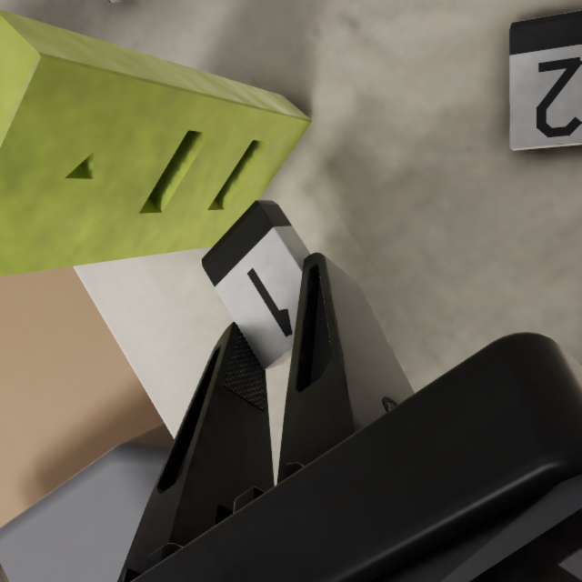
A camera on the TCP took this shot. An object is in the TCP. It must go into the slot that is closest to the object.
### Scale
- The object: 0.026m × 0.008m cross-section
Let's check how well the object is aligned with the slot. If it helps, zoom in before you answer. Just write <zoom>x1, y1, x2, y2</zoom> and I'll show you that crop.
<zoom>50, 10, 410, 370</zoom>
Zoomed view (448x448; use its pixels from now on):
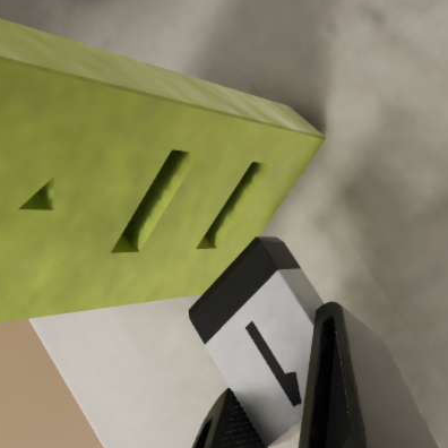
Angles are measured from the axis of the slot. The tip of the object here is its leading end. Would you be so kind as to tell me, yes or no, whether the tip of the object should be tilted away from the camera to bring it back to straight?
No
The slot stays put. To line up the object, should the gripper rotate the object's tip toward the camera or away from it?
Rotate the tip 2° toward the camera.
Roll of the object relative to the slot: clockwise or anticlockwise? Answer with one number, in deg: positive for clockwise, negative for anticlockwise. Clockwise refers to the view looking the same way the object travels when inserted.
-6
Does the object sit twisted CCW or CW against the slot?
It sits twisted 6° CCW.
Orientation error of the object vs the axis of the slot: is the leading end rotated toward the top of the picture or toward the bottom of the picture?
Up
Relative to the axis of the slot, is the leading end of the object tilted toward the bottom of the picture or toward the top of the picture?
Up
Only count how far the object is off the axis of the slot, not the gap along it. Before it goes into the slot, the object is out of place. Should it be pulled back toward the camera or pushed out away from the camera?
Pushed out
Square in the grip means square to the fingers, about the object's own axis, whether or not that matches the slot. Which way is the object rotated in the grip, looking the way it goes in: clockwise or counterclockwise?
counterclockwise
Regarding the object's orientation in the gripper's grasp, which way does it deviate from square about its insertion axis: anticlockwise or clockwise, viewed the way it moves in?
Anticlockwise
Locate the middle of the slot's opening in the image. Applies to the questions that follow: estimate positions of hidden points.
[154, 203]
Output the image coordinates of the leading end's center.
[230, 273]
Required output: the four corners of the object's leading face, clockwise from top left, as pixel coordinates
[255, 234], [278, 234], [209, 308], [184, 311]
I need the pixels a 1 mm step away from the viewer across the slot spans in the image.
2.3
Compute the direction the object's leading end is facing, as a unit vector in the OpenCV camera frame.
[-0.52, -0.82, 0.26]
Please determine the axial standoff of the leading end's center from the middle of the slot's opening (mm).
26 mm
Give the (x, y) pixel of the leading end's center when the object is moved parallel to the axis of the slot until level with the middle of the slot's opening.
[151, 197]
